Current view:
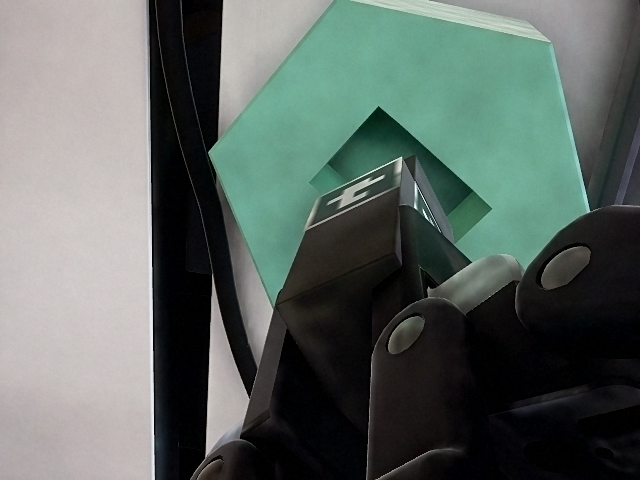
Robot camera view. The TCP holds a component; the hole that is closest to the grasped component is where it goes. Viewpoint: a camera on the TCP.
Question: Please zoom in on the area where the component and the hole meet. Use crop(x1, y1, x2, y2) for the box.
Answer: crop(240, 0, 610, 370)
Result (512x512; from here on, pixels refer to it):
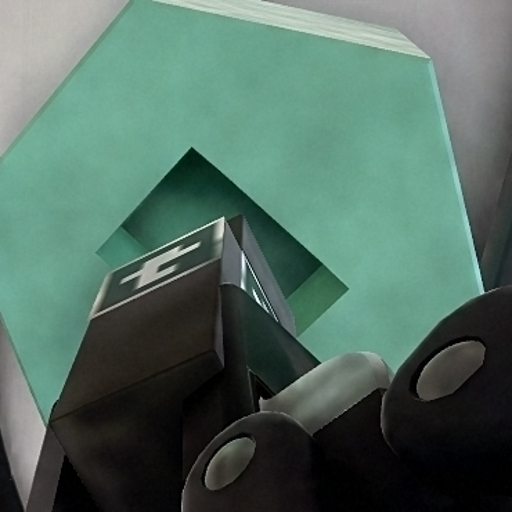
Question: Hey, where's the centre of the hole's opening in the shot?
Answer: (221, 270)
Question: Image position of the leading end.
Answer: (215, 290)
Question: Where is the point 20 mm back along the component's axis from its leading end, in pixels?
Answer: (210, 336)
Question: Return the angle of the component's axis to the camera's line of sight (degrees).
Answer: 19
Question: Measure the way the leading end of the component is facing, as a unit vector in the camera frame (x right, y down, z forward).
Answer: [0.13, -0.37, 0.92]
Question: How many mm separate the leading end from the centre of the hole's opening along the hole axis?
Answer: 3 mm
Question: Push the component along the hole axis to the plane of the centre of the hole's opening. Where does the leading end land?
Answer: (215, 284)
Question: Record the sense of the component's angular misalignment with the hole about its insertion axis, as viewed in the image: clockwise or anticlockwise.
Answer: clockwise
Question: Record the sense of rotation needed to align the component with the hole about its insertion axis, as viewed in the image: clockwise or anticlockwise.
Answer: anticlockwise
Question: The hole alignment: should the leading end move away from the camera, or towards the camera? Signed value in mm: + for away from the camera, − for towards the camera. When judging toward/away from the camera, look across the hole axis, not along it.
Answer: -3
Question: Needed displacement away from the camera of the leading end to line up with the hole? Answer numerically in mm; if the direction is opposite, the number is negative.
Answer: -3
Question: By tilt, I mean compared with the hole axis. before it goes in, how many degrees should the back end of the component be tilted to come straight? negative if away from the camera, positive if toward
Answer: -2°
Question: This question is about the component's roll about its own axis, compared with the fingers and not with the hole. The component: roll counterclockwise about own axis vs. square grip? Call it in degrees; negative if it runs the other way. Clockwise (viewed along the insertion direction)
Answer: -14
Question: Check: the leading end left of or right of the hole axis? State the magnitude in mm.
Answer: 1 mm left
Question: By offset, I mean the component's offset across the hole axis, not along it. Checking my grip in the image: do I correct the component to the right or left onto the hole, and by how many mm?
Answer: Right, 1 mm
